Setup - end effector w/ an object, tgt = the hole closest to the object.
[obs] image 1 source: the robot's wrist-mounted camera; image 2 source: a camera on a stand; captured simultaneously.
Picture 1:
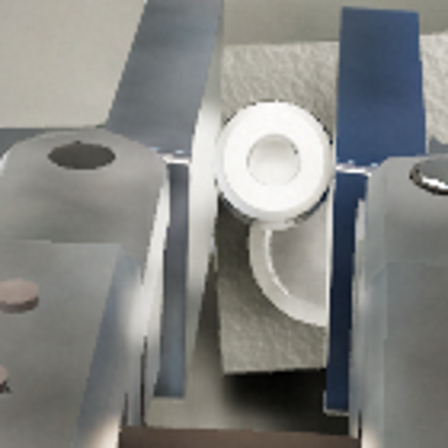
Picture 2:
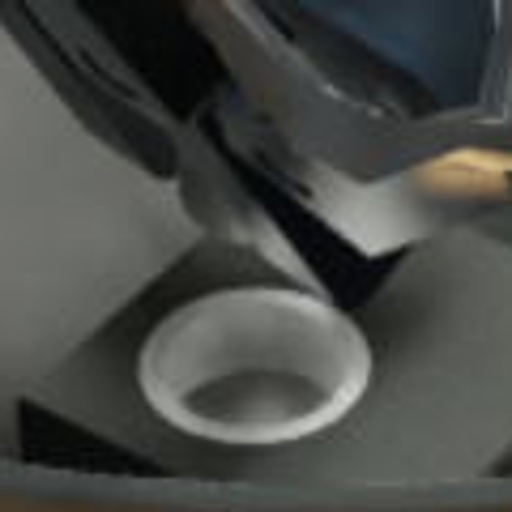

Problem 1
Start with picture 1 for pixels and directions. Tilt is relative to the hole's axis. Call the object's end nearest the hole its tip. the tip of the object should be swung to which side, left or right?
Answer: right
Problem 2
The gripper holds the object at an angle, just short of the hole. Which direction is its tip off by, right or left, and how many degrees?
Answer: Left, 4.2 degrees
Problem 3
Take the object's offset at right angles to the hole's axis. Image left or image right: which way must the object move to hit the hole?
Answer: Image right
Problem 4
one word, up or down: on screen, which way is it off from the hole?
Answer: up
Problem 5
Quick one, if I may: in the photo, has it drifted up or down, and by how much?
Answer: Up, 6 mm
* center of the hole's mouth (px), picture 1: (329, 244)
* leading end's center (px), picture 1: (273, 170)
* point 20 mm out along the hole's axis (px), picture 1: (318, 234)
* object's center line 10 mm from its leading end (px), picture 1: (273, 160)
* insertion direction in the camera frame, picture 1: [0.04, 0.16, 0.99]
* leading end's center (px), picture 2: (260, 192)
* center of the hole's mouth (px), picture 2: (254, 365)
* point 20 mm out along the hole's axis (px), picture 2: (243, 140)
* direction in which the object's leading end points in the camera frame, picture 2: [-0.10, 0.68, 0.73]
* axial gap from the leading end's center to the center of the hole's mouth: 8 mm
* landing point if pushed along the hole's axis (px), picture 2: (264, 285)
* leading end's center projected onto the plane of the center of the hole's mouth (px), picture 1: (280, 177)
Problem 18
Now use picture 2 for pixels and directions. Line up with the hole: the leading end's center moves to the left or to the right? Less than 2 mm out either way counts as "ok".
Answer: ok
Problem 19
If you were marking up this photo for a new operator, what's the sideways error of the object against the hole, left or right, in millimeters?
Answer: Right, 1 mm
